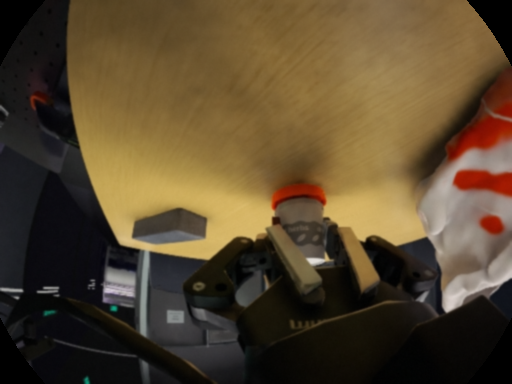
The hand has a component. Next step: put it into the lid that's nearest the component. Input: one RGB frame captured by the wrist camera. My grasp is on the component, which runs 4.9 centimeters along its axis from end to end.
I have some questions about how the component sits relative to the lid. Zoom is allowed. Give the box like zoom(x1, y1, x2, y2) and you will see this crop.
zoom(260, 170, 360, 270)
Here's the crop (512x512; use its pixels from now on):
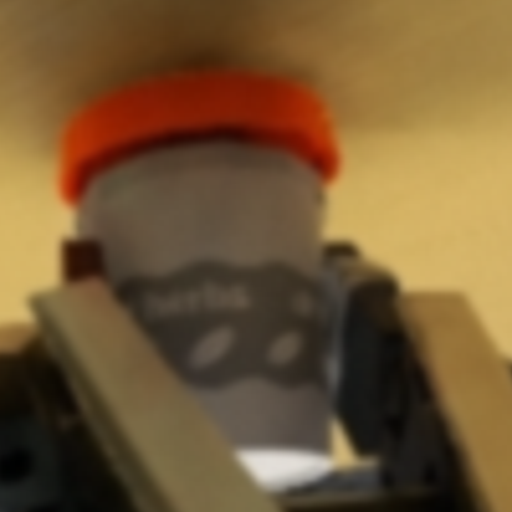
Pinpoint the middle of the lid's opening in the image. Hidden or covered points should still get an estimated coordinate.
(201, 183)
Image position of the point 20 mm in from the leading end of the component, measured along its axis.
(209, 310)
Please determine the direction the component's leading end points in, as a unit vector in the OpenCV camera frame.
[0.02, -0.84, 0.54]
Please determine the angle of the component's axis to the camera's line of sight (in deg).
63.3°
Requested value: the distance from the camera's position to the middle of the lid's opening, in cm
18.4 cm
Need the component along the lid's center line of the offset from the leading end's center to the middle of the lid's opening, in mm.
4.3 mm
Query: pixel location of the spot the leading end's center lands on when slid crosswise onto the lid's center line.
(203, 206)
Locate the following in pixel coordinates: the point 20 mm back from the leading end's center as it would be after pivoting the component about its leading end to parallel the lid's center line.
(209, 314)
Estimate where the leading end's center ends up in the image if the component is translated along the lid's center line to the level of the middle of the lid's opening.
(198, 183)
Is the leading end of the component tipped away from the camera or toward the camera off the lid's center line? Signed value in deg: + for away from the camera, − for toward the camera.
6.9
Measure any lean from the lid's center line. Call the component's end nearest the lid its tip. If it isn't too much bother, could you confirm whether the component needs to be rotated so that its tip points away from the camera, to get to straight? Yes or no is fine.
No
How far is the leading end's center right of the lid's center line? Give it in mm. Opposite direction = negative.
-0.4
